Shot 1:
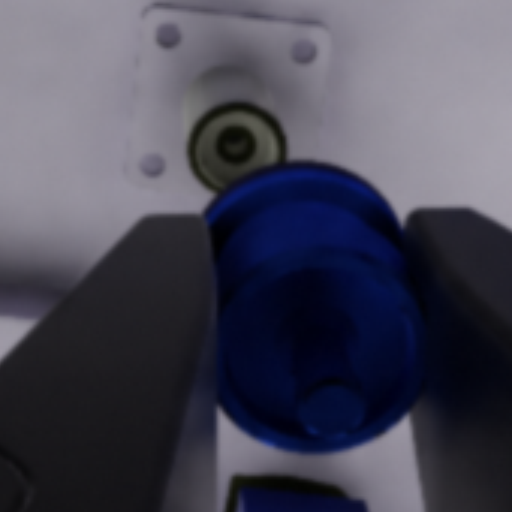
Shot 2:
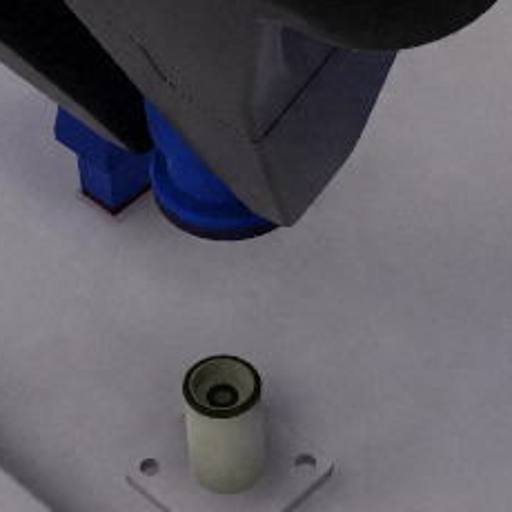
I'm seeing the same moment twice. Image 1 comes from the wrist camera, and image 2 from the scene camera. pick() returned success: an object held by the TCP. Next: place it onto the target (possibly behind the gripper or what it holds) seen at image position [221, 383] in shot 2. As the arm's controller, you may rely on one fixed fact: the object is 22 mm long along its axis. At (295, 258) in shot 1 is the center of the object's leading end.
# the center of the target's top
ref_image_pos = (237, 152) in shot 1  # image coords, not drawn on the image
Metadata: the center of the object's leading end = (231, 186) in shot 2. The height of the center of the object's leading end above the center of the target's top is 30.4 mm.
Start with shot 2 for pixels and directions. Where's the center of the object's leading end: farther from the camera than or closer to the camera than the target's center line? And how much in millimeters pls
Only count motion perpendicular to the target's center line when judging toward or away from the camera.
closer, 1 mm
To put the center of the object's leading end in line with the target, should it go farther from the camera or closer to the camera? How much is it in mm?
farther, 1 mm
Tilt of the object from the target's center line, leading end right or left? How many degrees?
right, 2°
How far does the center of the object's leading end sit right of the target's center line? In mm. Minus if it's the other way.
+2
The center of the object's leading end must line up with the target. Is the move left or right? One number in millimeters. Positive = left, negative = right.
+2
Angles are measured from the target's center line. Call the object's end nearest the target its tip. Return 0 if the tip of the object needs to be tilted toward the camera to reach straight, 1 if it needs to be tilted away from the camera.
0
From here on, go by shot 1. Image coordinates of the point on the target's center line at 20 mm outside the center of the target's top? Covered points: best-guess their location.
(253, 225)
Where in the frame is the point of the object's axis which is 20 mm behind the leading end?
(328, 391)
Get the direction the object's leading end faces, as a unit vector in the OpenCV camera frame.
[0.01, -0.33, 0.94]
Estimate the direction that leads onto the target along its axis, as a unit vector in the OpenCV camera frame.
[0.01, -0.29, 0.96]
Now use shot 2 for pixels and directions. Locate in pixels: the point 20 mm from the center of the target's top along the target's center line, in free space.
(212, 258)
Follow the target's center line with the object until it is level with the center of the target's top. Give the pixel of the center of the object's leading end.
(243, 386)
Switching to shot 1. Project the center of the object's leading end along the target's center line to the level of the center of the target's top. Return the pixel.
(263, 140)
